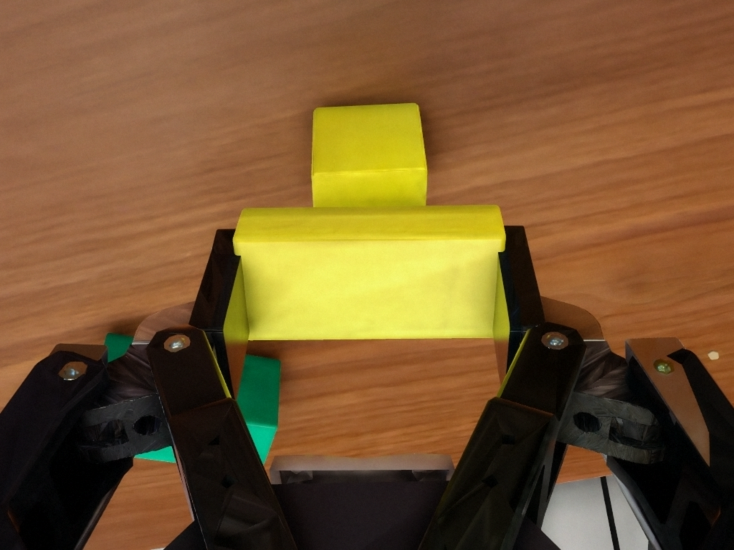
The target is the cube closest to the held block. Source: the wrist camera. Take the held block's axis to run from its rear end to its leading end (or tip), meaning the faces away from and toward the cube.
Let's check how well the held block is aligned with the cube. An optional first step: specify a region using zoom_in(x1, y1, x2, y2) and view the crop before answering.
zoom_in(150, 0, 580, 430)
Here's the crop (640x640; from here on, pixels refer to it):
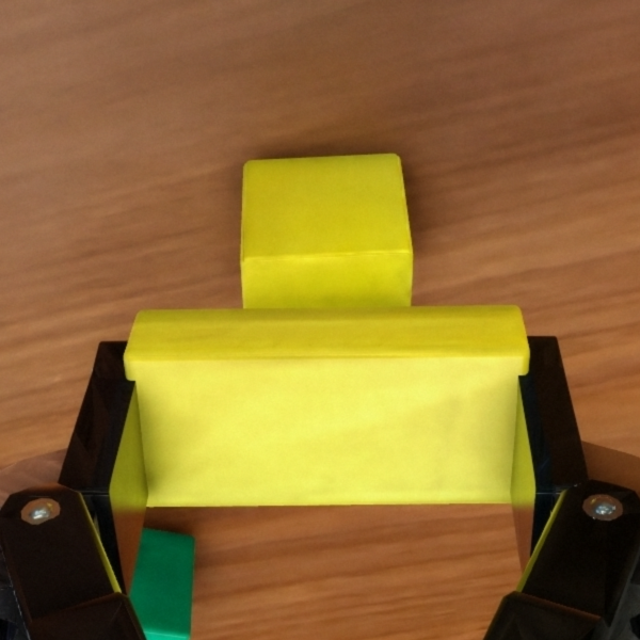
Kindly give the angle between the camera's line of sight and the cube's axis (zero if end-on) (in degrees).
40°
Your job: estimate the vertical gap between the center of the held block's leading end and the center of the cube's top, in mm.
15.5 mm
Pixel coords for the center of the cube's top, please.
(327, 321)
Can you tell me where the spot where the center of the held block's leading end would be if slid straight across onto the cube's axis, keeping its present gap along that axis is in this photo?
(330, 382)
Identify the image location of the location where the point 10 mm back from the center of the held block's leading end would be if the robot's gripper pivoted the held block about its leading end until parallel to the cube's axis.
(332, 425)
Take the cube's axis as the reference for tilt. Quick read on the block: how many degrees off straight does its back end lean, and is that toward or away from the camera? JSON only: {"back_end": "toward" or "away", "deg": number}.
{"back_end": "toward", "deg": 11}
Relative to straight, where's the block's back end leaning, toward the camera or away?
It's leaning toward the camera.
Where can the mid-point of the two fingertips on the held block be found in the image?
(330, 371)
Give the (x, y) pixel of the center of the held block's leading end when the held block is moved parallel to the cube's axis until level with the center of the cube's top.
(326, 321)
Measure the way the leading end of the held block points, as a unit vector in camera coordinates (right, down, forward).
[0.02, -0.54, 0.84]
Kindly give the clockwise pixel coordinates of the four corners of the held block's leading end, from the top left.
(136, 307), (520, 301), (510, 453), (154, 457)
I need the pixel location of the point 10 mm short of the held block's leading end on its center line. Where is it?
(328, 416)
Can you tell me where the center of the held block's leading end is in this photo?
(329, 382)
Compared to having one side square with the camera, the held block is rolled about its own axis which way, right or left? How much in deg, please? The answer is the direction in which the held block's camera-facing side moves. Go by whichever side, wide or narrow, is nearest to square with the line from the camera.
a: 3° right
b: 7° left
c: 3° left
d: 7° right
c
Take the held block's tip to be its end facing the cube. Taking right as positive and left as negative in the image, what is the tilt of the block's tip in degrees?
3°
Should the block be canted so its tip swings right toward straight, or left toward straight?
Left
